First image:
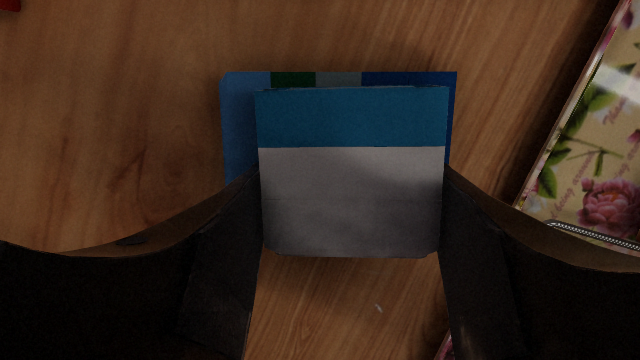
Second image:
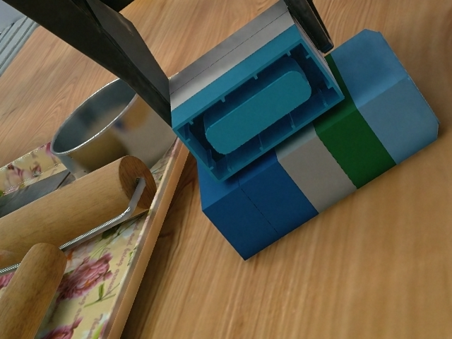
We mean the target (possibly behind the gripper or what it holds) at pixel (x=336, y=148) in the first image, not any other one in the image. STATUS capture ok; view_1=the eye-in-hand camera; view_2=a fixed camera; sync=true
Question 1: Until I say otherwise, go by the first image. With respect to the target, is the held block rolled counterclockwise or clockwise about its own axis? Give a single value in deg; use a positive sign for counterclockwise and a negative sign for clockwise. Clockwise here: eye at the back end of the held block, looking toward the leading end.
1
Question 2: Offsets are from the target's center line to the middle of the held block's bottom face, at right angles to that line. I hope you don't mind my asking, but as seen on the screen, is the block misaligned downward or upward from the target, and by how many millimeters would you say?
Downward, 3.5 mm
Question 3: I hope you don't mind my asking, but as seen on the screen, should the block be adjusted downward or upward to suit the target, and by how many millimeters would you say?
Upward, 3.5 mm
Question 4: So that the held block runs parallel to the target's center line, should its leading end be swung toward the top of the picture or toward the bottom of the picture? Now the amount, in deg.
down, 1 deg
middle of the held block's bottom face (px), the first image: (350, 157)
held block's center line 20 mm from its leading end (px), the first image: (349, 168)
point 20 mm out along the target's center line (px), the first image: (333, 156)
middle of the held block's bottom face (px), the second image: (271, 114)
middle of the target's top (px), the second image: (288, 114)
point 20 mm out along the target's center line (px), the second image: (262, 80)
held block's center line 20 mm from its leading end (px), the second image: (245, 80)
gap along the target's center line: 2.7 mm
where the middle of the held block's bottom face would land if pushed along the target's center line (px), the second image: (275, 119)
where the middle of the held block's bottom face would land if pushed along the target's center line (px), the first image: (350, 156)
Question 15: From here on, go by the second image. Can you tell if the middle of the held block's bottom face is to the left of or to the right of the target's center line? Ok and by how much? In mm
left, 5.7 mm
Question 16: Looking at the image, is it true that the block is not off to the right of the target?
Yes
